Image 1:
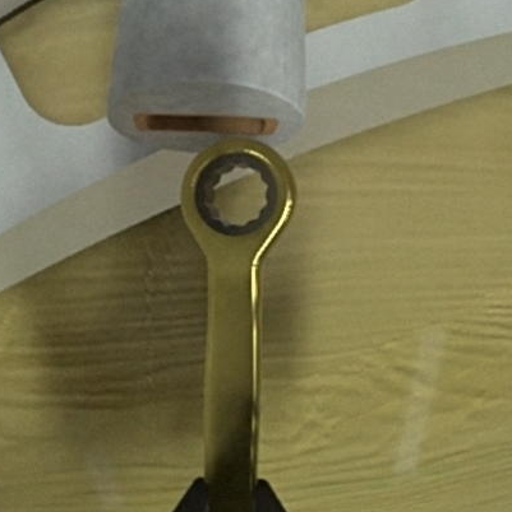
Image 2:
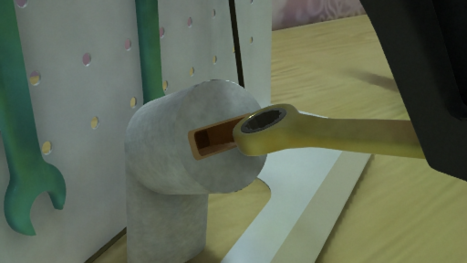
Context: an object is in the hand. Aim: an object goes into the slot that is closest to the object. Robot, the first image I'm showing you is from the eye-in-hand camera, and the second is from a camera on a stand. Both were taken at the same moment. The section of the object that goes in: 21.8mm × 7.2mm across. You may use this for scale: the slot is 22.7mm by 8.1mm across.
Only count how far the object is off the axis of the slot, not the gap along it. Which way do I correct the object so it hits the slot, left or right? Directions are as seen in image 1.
left
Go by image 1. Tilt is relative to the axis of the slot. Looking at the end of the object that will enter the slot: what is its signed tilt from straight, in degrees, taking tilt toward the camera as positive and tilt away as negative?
9°
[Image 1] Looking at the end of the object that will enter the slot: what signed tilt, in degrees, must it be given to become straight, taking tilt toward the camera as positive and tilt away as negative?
-9°
